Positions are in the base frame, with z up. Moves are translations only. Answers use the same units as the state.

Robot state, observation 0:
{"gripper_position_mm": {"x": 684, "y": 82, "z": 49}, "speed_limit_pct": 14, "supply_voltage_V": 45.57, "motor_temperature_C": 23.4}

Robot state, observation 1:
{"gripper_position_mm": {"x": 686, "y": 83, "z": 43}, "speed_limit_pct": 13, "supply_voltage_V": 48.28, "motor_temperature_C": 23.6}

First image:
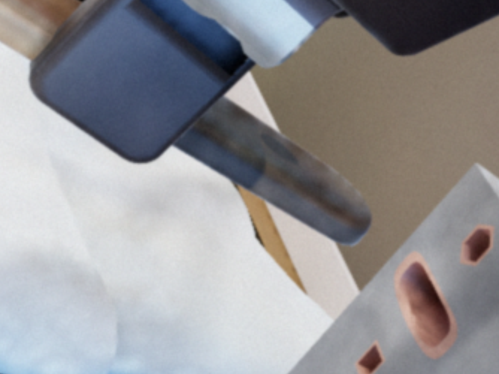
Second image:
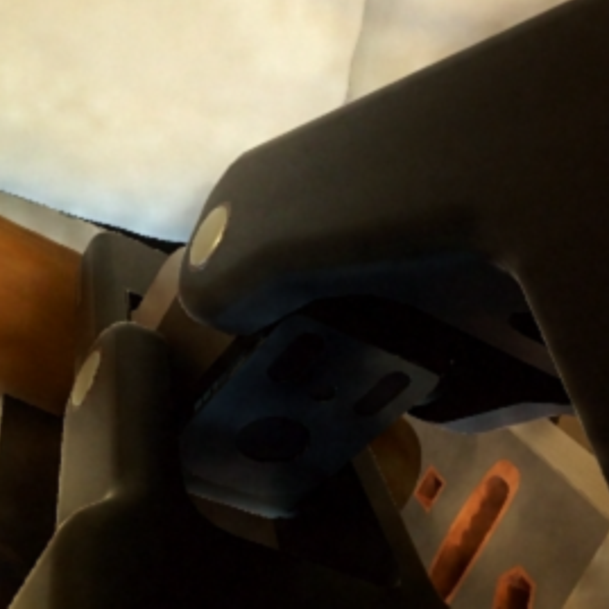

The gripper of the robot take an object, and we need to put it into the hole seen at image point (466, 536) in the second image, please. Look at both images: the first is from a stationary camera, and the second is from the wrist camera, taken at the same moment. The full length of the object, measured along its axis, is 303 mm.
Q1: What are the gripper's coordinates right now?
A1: {"x": 686, "y": 83, "z": 43}
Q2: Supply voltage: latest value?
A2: 48.28 V
